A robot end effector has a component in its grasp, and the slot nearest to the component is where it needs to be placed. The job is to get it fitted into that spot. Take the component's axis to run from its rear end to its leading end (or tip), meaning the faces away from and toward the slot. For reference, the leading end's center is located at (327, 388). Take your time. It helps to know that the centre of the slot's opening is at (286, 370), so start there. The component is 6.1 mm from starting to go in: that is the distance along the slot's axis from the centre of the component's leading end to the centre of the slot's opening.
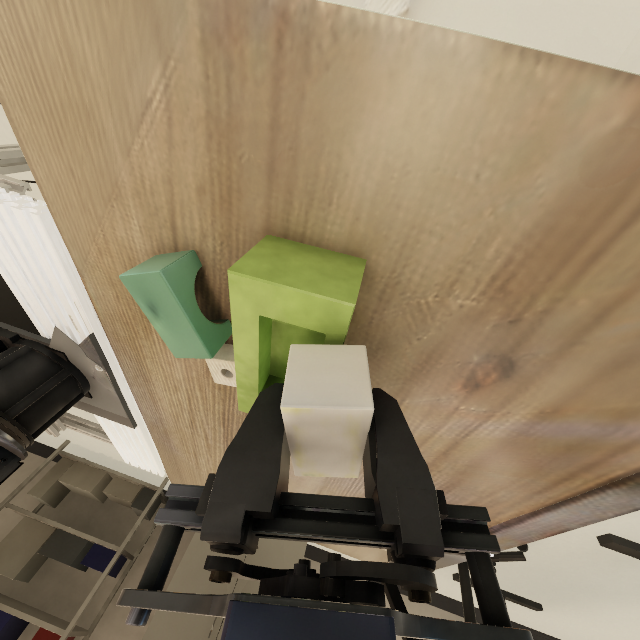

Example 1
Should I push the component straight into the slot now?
Not yet. Swing the component's rear end 13° left, pivoting on its leading end. Roll it 9° clockwise, as seen from its rear end. Move the component 21.9 mm left and 5.9 mm to the far side. Then push it straight in.
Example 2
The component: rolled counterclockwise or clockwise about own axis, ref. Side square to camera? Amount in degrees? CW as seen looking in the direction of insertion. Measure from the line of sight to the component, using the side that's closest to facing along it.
0°
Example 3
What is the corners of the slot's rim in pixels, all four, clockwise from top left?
(258, 314), (326, 334), (308, 412), (258, 396)
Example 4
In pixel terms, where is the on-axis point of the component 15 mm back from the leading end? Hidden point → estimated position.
(327, 417)
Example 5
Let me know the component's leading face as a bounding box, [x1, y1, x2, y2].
[290, 342, 366, 420]
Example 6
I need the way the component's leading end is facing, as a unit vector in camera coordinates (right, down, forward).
[0.03, -0.66, 0.75]
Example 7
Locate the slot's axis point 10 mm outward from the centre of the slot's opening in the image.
(279, 385)
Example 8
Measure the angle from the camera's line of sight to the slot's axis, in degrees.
52
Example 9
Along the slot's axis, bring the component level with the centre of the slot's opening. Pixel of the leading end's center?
(330, 378)
